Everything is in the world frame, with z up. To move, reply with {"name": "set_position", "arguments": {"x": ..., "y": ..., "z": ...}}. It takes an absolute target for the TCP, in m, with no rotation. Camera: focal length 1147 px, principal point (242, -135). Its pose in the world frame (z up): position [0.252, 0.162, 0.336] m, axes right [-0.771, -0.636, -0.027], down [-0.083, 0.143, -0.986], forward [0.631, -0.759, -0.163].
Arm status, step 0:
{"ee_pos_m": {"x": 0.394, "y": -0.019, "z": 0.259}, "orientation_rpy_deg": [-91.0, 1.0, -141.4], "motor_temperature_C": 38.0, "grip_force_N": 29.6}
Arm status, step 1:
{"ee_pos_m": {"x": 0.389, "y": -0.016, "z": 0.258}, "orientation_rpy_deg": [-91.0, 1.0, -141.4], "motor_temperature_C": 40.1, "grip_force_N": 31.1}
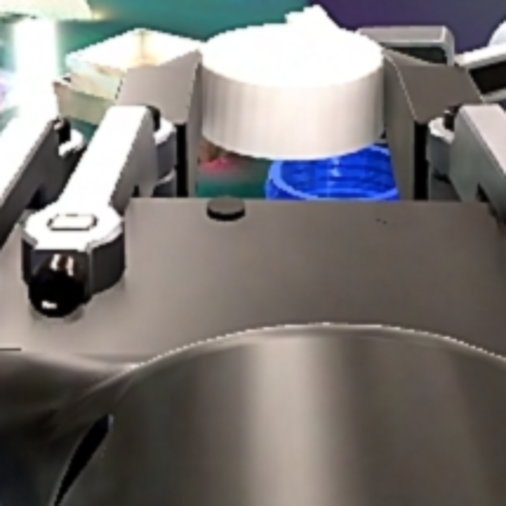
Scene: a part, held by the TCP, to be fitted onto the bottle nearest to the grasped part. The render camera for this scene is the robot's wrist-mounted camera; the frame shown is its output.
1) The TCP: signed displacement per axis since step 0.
{"x": -0.005, "y": 0.003, "z": -0.001}
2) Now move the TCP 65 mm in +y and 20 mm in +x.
{"name": "set_position", "arguments": {"x": 0.409, "y": 0.049, "z": 0.258}}
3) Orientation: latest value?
[-91.0, 1.0, -141.4]
